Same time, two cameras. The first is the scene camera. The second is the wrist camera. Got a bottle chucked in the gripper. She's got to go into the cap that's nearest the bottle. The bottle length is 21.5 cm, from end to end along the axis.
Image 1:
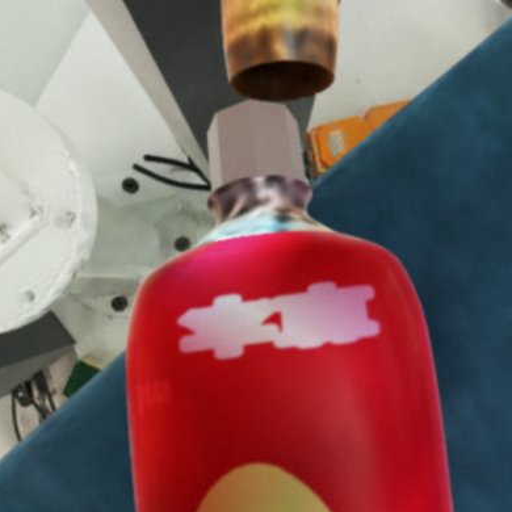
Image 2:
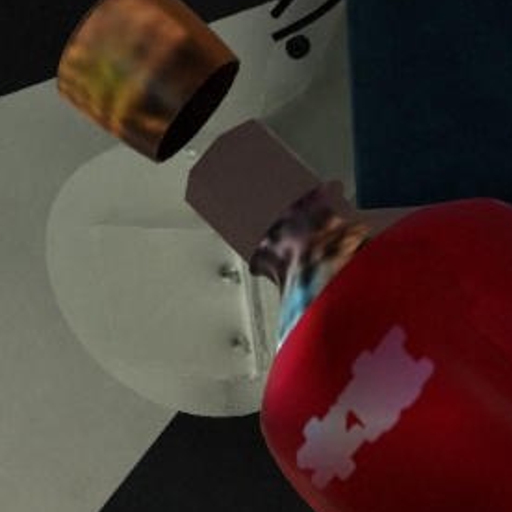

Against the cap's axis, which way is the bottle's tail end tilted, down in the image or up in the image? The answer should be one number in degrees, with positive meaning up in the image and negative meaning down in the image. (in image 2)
-4

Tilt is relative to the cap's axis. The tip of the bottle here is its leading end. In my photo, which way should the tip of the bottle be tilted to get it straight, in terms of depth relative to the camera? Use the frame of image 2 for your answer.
Toward the camera

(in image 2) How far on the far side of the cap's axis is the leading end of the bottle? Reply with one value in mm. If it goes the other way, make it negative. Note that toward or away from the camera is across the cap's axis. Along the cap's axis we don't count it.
8.9
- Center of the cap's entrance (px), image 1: [281, 82]
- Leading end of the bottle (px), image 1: [252, 127]
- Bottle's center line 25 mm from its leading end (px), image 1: [260, 210]
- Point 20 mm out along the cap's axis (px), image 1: [284, 157]
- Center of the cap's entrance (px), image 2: [197, 111]
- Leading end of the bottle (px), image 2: [227, 163]
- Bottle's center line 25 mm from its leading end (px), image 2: [305, 238]
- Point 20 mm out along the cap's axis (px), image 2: [273, 172]
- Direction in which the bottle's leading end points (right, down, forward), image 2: [-0.69, -0.68, 0.24]
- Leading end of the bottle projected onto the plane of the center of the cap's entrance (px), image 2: [191, 134]
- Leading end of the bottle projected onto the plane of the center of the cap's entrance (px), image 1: [251, 91]

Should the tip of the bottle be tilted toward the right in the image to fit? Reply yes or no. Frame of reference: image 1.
yes

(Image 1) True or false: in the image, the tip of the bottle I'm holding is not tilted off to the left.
False

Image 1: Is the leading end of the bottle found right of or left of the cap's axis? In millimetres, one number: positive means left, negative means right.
8.4
